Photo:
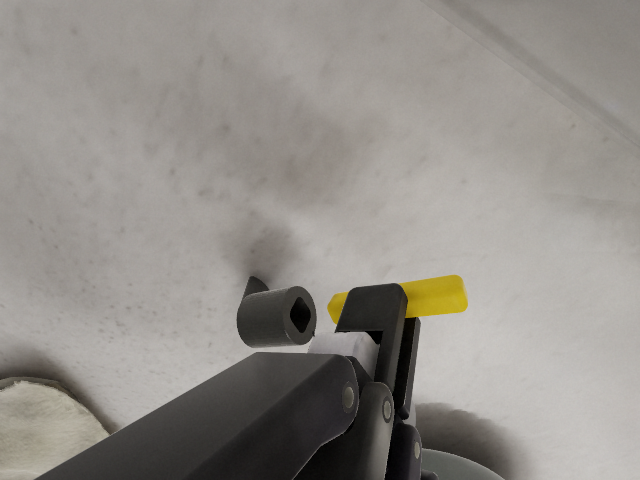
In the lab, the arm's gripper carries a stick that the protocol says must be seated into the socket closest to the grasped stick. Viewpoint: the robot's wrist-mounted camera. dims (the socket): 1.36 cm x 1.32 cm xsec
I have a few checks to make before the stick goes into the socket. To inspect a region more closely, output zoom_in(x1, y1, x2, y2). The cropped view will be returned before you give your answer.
zoom_in(270, 240, 450, 420)
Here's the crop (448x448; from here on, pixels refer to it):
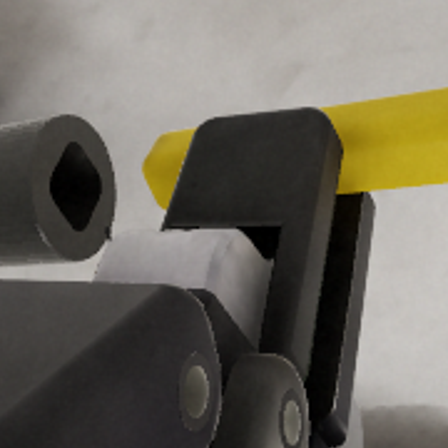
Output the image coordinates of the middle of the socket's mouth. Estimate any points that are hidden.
[76, 185]
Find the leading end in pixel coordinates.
[155, 173]
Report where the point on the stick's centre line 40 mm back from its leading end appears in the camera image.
[393, 141]
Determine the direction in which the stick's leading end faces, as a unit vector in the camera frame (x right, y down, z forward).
[-0.84, 0.22, 0.49]
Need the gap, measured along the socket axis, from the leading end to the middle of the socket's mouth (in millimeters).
17 mm
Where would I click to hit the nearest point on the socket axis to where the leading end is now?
[156, 175]
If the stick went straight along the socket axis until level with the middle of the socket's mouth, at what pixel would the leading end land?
[76, 183]
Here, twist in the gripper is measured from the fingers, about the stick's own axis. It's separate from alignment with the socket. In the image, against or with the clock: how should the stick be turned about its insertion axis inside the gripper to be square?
against the clock
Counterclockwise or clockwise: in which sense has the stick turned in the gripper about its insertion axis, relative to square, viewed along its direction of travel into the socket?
Clockwise
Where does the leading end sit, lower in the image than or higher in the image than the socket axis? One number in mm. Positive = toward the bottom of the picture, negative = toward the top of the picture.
0
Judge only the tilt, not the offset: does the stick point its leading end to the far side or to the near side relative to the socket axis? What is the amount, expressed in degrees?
near side, 0.4°
